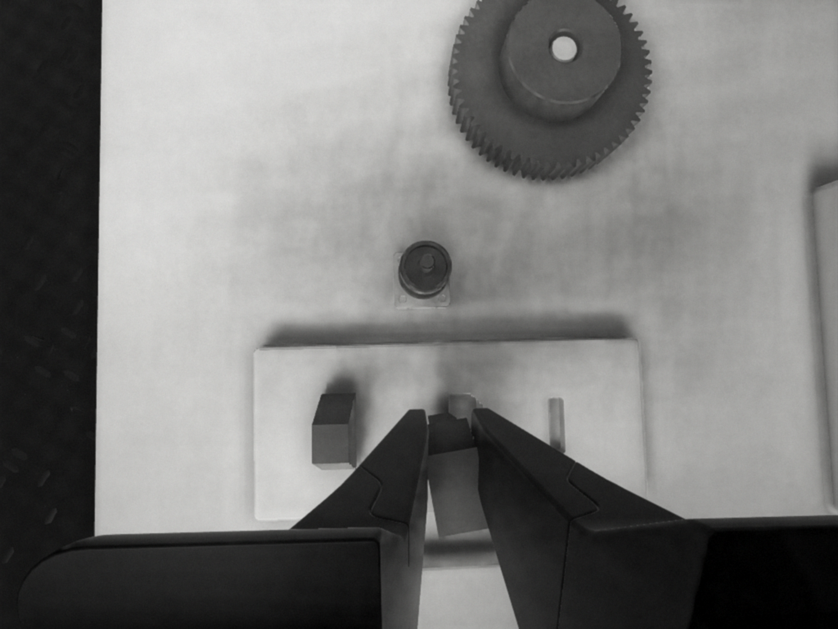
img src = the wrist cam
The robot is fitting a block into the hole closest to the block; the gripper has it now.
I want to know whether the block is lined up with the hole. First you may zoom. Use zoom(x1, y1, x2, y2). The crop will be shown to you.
zoom(370, 360, 520, 510)
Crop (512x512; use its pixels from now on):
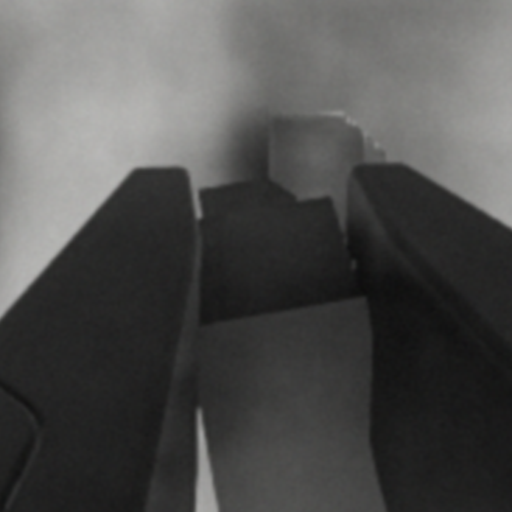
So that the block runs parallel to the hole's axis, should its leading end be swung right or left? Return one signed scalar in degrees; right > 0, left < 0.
0
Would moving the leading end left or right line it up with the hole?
right
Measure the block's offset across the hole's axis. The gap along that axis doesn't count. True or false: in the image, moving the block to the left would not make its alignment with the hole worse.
False
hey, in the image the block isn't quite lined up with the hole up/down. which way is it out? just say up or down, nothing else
down
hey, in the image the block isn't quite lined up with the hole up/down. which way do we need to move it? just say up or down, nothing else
up
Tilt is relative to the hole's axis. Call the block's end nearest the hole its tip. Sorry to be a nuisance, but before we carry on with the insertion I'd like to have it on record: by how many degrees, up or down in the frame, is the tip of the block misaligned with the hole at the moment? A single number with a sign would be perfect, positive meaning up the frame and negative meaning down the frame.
+14°
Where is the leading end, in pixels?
(260, 271)
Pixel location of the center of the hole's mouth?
(325, 220)
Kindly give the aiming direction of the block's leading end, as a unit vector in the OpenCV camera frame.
[-0.04, -0.19, 0.98]
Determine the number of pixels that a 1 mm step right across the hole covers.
11.5
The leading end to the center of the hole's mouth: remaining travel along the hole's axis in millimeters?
Can't tell exactly when looking along the axis: about 0 to 14 mm. A look from the side would settle it.
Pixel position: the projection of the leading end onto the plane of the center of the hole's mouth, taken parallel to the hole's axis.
(257, 264)
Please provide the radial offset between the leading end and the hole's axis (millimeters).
7.0 mm
